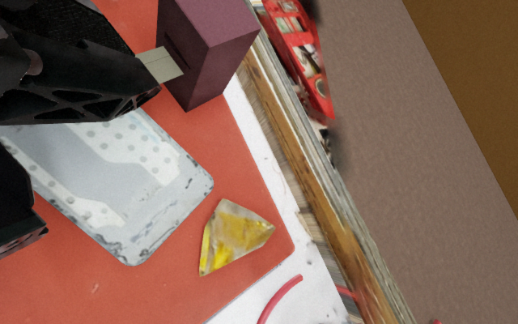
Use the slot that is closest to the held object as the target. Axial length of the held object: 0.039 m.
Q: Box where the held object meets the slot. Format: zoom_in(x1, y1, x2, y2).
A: zoom_in(130, 10, 230, 110)
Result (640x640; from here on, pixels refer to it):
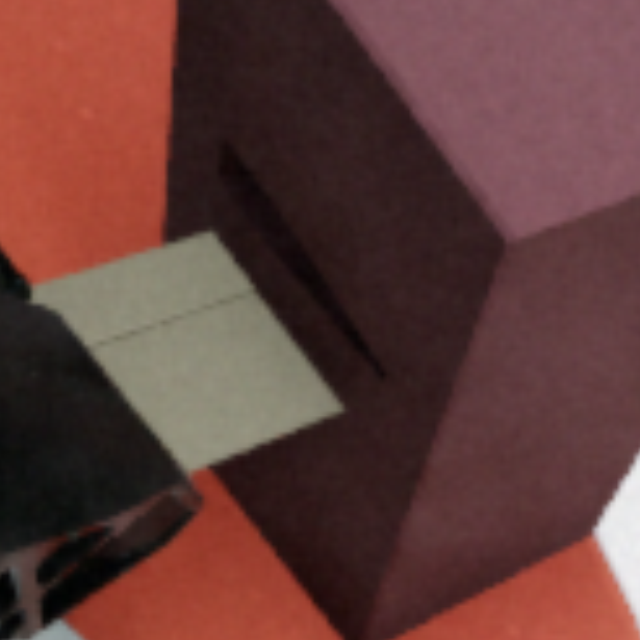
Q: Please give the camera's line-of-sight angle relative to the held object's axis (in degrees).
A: 64°
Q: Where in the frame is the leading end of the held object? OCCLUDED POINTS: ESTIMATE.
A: (278, 322)
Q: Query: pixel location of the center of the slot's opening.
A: (303, 268)
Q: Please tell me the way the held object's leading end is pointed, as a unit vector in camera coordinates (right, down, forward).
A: [0.66, -0.55, 0.51]
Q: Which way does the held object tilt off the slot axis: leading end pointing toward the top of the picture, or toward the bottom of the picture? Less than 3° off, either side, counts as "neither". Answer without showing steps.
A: neither
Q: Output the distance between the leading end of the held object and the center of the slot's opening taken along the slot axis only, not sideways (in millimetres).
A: 1.5 mm
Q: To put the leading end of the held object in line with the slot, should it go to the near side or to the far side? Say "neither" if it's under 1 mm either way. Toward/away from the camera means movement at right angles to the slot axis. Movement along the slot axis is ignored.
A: near side
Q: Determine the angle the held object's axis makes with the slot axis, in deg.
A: 1°
